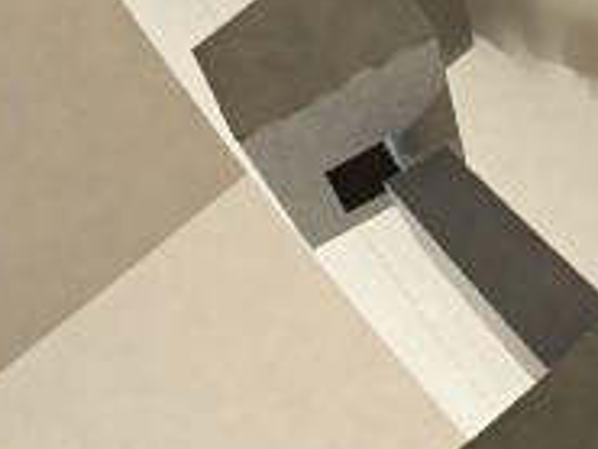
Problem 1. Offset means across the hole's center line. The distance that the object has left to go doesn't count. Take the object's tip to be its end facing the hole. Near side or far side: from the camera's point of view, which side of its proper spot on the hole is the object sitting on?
Far side
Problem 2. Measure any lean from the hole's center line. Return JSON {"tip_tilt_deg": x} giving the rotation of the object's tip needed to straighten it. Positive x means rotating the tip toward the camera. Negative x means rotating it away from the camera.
{"tip_tilt_deg": 28.5}
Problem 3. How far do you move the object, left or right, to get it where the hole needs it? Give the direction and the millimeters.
7 mm left
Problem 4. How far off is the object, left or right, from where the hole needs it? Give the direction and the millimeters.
7 mm right
